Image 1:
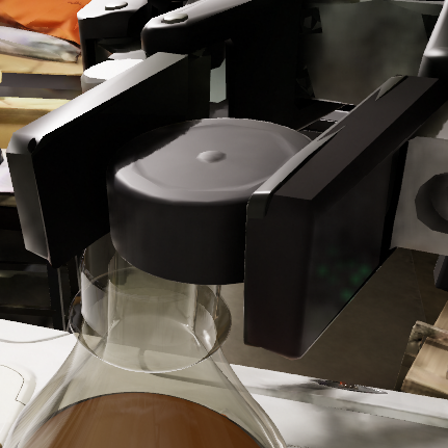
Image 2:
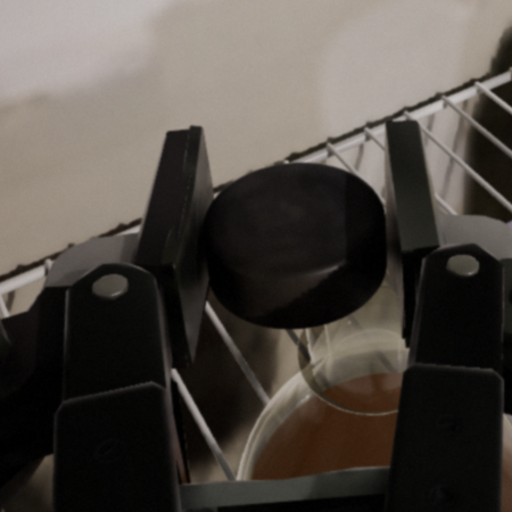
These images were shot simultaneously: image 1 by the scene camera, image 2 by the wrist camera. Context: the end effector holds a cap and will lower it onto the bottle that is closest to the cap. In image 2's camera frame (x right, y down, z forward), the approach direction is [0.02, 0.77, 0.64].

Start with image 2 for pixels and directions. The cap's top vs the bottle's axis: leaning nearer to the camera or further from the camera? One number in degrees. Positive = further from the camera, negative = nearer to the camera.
3

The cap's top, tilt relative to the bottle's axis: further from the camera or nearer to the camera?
Further

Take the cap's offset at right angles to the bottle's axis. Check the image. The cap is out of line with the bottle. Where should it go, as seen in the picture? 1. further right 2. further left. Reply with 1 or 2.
1

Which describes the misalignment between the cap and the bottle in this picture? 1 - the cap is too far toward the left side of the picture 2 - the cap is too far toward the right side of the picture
1

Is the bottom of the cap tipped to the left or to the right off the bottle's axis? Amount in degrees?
Left, 3°

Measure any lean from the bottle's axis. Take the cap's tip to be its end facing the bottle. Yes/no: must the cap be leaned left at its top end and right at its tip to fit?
yes

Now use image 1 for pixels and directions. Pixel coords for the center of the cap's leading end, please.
(211, 227)

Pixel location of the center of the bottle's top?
(150, 256)

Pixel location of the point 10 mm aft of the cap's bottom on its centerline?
(211, 165)

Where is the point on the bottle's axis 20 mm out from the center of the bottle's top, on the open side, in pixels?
(152, 146)

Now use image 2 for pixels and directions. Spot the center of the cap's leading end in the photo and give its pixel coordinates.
(298, 264)

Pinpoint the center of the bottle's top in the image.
(371, 301)

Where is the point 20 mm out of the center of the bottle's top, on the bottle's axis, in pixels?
(364, 221)

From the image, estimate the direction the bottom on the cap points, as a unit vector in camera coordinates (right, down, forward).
[-0.03, 0.81, 0.59]

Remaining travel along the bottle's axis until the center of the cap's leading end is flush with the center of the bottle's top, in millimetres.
10.4 mm

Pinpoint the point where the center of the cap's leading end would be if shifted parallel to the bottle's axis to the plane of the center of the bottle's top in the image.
(305, 304)

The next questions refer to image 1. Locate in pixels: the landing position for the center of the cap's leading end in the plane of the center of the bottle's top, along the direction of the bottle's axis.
(206, 283)
